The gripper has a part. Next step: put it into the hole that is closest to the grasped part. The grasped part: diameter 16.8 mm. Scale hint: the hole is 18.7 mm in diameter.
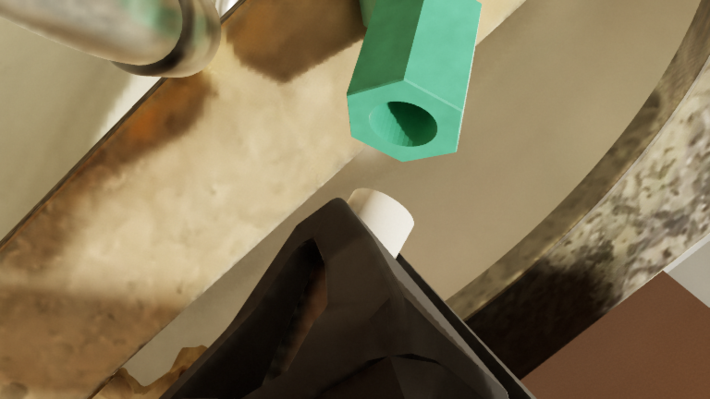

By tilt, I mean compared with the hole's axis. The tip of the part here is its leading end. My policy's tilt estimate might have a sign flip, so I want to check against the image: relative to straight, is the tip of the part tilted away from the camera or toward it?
The tip is tilted toward the camera.
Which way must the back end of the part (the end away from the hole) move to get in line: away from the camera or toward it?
Toward it
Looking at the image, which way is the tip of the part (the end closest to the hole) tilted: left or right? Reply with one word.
right
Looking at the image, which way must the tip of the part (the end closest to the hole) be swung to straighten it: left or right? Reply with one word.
left
